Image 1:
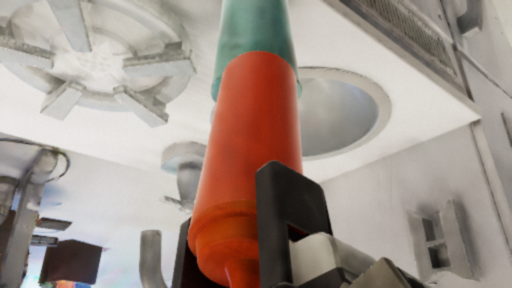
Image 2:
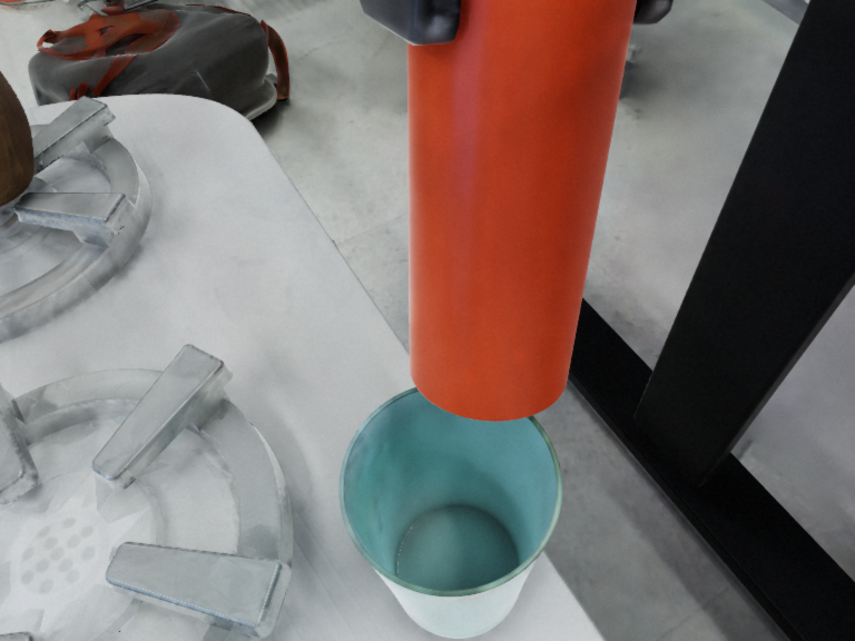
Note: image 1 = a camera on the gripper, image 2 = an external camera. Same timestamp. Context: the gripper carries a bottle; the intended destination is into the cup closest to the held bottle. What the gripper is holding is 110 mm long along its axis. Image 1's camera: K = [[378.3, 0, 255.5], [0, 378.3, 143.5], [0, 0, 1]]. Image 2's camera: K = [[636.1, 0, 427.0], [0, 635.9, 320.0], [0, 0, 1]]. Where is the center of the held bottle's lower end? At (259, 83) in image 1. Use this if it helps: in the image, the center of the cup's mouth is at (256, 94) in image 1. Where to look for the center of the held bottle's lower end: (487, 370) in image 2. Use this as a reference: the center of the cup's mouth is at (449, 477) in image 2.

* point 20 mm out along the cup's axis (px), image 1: (256, 128)
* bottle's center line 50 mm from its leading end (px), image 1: (253, 161)
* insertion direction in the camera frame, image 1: [-0.01, -0.89, 0.46]
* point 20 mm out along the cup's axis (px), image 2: (445, 434)
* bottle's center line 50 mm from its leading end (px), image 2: (506, 143)
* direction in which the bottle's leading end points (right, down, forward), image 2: [-0.02, 0.83, 0.55]
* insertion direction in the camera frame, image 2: [0.06, 0.60, 0.80]
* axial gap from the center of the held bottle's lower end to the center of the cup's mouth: 9 mm
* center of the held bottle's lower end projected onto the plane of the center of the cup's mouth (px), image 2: (487, 392)
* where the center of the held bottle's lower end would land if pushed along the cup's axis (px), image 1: (258, 67)
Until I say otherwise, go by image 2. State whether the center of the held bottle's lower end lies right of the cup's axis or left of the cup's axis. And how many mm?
right, 9 mm
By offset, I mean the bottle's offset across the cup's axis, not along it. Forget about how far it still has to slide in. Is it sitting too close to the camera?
No
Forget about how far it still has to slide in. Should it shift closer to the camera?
Yes
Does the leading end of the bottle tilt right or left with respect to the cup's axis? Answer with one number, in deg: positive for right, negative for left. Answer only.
-4
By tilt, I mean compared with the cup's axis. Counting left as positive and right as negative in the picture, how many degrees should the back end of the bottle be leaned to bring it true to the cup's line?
4°
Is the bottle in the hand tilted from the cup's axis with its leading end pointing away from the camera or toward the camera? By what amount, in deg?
toward, 20°
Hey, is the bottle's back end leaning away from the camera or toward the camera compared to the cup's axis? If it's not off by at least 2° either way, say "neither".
away
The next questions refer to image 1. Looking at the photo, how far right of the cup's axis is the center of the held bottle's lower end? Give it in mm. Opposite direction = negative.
1
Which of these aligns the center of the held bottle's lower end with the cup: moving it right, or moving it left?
left
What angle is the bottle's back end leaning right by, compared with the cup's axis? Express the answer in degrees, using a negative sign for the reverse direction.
-3
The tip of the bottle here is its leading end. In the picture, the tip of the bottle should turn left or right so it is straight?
left
